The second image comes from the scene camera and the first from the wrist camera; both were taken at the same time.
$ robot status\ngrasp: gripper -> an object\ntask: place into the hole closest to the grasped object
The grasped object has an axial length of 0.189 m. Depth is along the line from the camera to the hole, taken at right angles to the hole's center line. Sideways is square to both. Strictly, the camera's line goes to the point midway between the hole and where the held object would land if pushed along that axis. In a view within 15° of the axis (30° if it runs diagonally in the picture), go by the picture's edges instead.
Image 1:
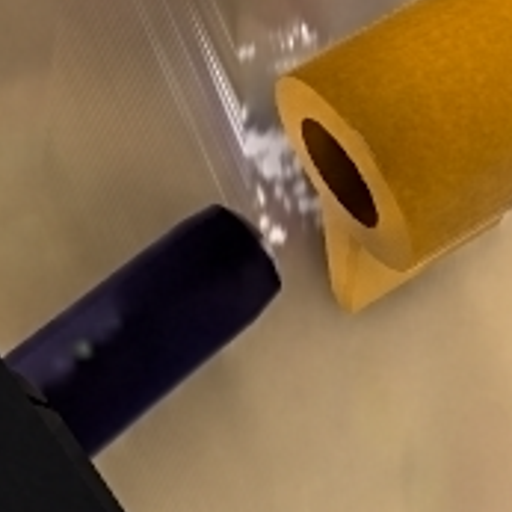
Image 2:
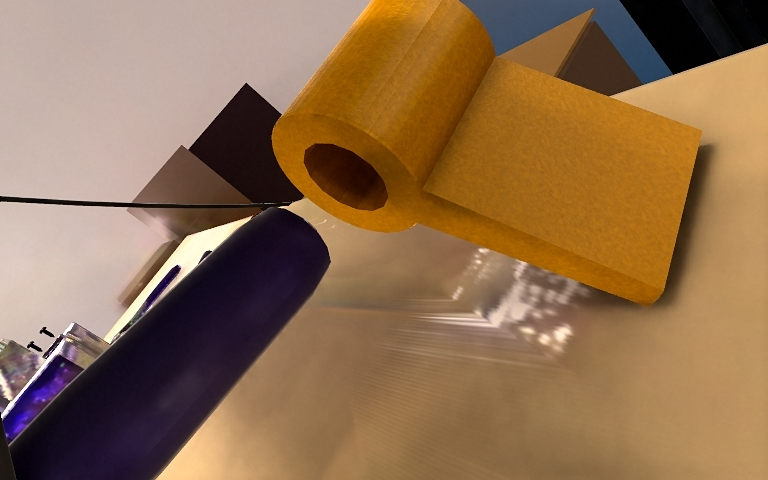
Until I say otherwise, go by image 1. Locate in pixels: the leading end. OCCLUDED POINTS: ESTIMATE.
(255, 240)
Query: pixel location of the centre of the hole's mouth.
(337, 172)
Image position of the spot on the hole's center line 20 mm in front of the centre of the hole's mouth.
(249, 223)
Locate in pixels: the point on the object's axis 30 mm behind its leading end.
(125, 340)
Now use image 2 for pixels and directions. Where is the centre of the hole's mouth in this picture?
(345, 178)
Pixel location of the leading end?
(301, 234)
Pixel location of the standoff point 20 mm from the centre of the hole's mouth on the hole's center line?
(306, 239)
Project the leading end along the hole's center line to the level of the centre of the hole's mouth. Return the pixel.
(343, 170)
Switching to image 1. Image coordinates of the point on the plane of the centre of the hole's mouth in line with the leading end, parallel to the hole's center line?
(348, 184)
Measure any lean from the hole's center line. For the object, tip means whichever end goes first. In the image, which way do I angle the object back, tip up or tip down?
Tip down
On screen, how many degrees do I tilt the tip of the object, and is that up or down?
7°, down
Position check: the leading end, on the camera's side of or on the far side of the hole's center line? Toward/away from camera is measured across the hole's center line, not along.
camera's side
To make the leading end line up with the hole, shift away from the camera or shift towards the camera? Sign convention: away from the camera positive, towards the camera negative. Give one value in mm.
2
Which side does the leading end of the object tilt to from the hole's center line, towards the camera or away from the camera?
away
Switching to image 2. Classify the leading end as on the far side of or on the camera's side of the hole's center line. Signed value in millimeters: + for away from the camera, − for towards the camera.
-3
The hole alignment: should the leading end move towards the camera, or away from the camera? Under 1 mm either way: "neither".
away
